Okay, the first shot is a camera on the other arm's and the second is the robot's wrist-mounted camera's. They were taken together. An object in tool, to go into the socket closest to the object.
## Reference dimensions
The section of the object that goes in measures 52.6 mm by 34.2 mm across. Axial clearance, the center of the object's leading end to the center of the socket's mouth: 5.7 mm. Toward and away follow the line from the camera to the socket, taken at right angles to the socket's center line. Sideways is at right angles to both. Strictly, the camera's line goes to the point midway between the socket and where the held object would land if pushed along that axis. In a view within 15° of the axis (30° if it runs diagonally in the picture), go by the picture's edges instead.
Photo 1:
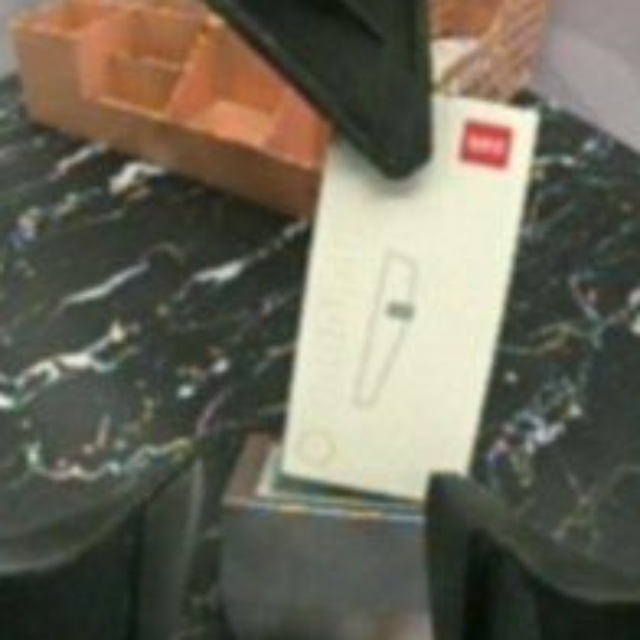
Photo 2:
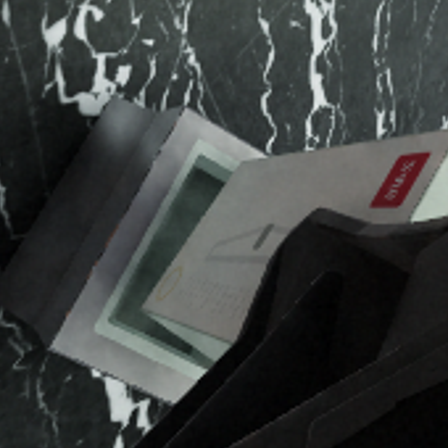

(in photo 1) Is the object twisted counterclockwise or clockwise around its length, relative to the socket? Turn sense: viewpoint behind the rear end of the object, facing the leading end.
clockwise
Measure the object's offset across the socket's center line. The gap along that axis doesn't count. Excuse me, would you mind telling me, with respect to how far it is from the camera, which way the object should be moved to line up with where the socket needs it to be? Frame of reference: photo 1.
Farther from the camera
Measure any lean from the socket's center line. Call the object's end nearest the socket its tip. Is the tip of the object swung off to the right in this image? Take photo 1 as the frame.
No.
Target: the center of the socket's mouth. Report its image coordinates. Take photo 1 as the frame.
[361, 476]
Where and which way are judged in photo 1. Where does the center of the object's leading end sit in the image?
[374, 469]
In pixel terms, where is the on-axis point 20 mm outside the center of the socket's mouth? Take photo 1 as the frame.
[368, 418]
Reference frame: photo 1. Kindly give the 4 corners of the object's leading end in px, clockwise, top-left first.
[302, 434], [456, 463], [458, 508], [279, 474]
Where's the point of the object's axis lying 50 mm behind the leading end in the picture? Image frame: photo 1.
[402, 311]
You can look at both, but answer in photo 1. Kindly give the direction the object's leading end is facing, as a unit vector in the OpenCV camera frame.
[-0.16, 0.95, 0.25]
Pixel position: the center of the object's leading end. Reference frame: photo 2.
[236, 264]
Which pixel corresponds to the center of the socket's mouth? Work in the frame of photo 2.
[207, 262]
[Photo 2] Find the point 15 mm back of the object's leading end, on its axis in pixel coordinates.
[255, 267]
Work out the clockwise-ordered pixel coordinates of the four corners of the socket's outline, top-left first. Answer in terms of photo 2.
[199, 152], [296, 209], [214, 374], [106, 322]
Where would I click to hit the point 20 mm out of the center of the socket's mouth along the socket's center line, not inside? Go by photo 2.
[228, 269]
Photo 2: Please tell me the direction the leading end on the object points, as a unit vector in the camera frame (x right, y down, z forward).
[-0.47, 0.12, 0.88]
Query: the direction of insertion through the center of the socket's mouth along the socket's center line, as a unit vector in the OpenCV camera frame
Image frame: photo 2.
[-0.43, 0.08, 0.90]
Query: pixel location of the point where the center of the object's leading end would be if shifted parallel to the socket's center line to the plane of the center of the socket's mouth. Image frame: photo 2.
[230, 262]
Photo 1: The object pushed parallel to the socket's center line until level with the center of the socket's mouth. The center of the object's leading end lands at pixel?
[372, 485]
